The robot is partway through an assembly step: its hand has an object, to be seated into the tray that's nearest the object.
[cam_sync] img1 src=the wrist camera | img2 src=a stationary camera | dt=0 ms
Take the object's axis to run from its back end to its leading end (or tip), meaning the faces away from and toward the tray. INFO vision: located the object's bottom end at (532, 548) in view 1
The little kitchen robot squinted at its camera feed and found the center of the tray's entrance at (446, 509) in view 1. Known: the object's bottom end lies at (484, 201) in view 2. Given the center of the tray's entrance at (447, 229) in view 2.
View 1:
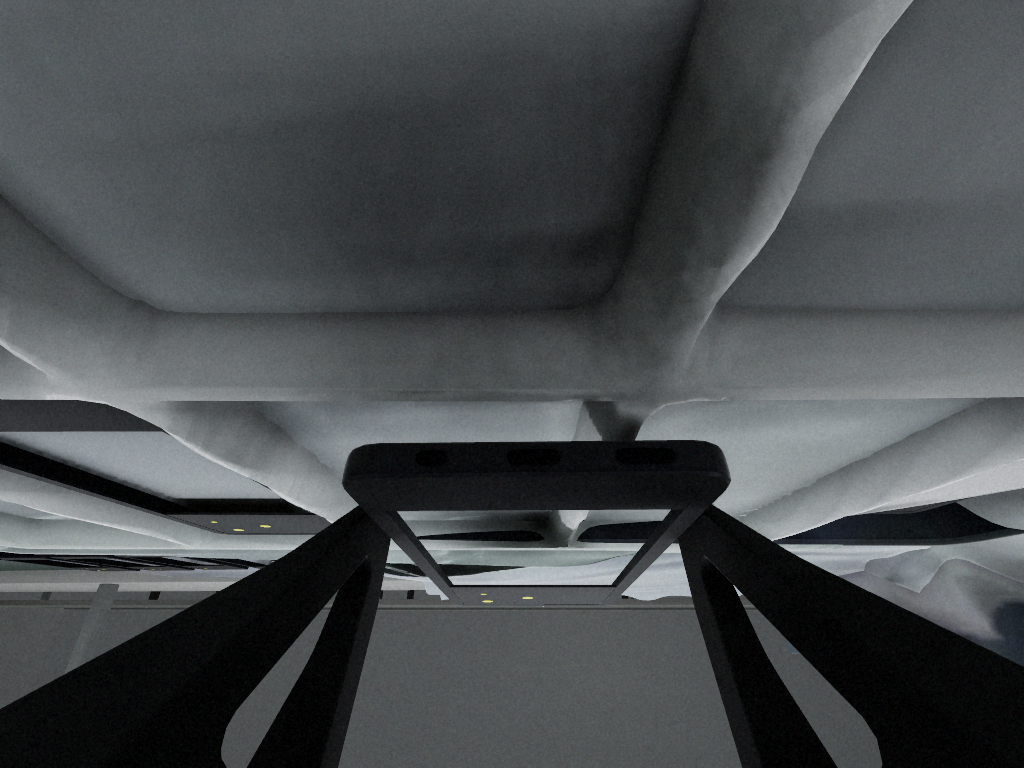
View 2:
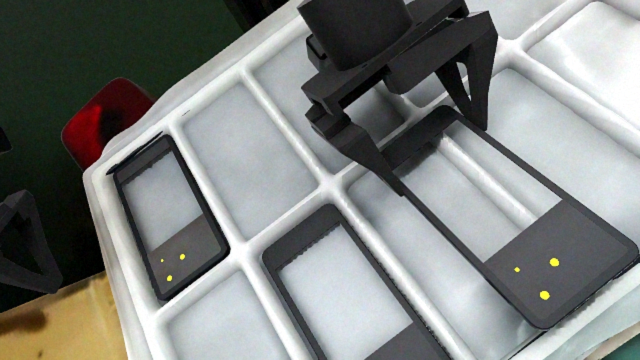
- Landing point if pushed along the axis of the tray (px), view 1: (531, 511)
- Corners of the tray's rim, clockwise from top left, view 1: (115, 400), (637, 398), (560, 546), (382, 546)
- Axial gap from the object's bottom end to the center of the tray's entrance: 12 mm

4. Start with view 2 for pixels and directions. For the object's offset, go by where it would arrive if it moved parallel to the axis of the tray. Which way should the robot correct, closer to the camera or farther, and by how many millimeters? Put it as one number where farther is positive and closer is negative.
-19 mm

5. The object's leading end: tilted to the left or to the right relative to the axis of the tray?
Right

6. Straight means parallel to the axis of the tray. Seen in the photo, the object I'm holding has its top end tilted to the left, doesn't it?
Yes
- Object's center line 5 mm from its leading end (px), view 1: (532, 564)
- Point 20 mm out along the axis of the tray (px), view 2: (447, 221)
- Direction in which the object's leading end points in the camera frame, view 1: [0.01, -0.83, 0.56]

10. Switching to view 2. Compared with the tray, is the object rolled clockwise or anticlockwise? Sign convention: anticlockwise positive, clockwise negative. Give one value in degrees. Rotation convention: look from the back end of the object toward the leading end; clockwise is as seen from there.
+1
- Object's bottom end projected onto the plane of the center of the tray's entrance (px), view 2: (483, 207)
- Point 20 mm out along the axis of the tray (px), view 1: (441, 571)
